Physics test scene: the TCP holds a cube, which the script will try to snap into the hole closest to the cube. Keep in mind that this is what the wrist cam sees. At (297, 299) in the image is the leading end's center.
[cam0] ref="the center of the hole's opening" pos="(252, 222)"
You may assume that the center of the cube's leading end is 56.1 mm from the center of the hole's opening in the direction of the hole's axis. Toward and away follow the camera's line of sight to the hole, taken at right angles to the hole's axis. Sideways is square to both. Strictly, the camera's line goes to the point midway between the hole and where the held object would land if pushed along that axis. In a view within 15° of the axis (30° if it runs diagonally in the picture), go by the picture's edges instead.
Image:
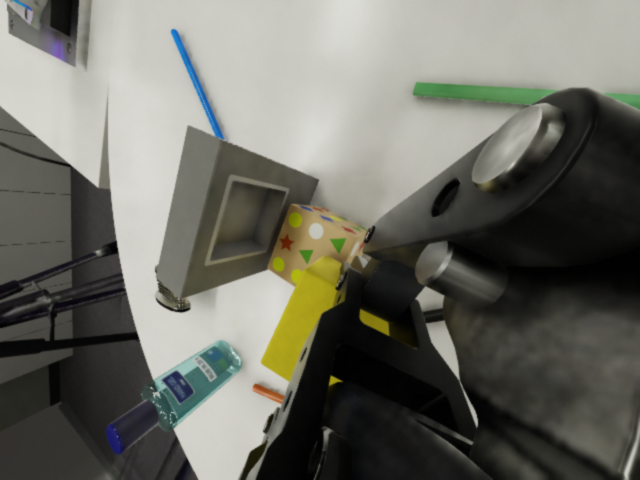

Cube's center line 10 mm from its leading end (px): (313, 307)
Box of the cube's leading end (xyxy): [258, 254, 324, 364]
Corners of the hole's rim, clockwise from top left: (232, 180), (286, 191), (265, 249), (209, 261)
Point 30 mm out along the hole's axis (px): (286, 242)
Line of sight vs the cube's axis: 83 degrees
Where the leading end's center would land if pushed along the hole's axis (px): (228, 251)
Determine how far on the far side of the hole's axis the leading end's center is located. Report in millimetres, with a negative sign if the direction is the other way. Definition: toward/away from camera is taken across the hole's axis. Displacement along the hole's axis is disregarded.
-2.4
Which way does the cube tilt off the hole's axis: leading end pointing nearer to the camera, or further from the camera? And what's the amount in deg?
10 degrees nearer
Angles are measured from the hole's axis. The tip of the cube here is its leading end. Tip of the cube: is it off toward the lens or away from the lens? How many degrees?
Toward the lens, 10°
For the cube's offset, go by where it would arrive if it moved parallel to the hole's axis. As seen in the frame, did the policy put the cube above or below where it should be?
Below
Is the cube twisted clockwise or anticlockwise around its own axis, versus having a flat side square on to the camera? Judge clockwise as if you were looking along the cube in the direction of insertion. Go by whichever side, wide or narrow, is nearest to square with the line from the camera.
Anticlockwise
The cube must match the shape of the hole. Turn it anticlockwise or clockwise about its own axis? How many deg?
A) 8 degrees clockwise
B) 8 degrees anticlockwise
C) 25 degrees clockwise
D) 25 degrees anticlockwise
B
